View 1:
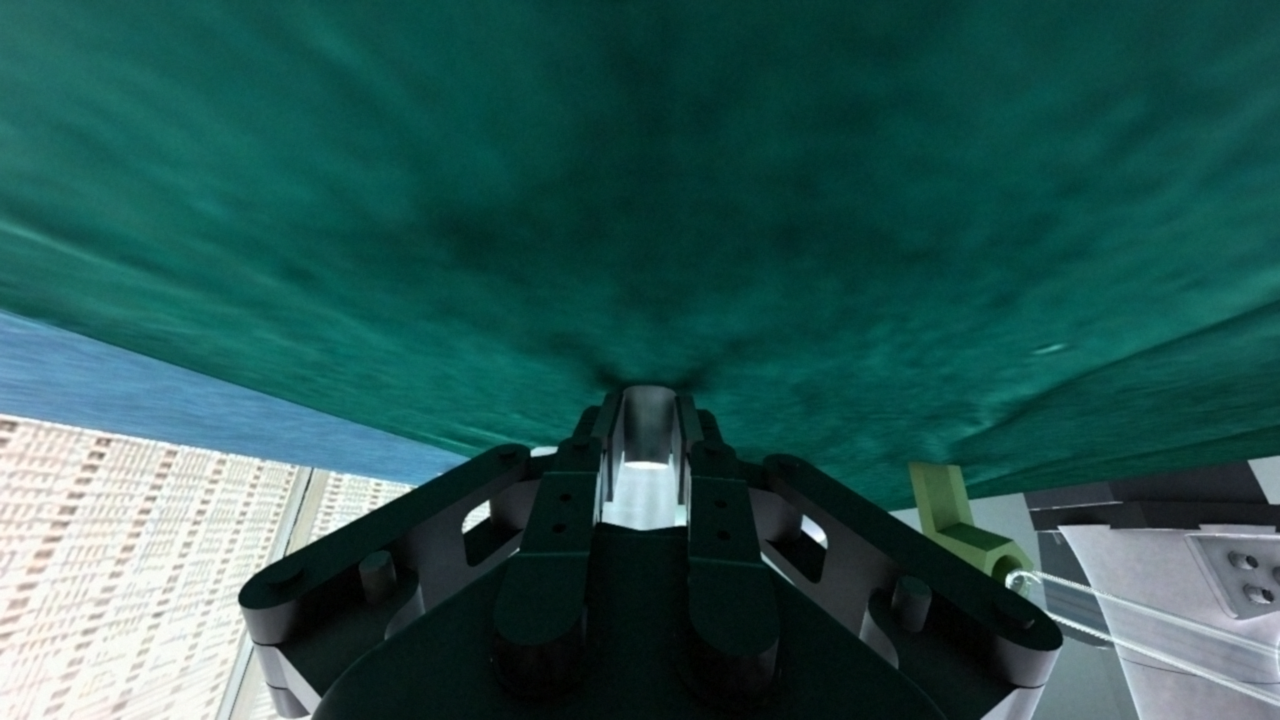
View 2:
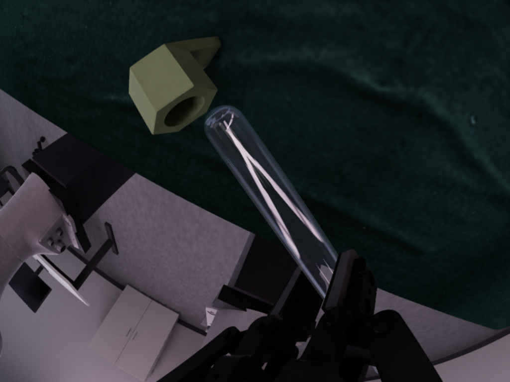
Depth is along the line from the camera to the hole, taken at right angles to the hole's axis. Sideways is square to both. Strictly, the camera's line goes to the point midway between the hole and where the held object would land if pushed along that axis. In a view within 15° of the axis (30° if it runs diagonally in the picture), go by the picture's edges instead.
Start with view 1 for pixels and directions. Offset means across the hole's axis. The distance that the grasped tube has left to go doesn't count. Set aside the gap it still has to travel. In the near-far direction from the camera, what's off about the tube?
It's too near the camera.

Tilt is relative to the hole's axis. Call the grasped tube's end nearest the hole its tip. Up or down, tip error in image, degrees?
Down 4.4°
